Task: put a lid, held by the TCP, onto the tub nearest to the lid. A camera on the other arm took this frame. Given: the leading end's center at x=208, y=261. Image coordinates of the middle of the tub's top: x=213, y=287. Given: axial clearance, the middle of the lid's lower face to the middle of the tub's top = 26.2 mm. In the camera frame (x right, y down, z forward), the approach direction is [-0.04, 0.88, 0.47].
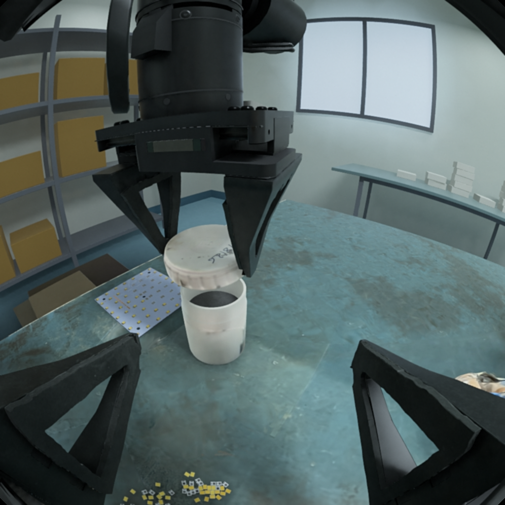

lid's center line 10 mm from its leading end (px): x=207, y=250
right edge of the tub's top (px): x=246, y=285
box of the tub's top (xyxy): [180, 270, 246, 309]
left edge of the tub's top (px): x=180, y=289
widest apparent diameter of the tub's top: 66 px
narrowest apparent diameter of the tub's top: 39 px
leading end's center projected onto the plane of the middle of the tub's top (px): x=210, y=290
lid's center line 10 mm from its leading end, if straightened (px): x=208, y=249
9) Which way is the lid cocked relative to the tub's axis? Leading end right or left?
right
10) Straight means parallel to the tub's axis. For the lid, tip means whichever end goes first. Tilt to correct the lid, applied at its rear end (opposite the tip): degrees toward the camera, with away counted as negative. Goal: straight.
-6°
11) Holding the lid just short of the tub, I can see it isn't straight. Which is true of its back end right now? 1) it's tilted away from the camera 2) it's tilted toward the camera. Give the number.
2
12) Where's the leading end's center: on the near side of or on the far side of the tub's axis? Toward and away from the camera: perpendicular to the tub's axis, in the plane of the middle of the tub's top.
near side
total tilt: 7°
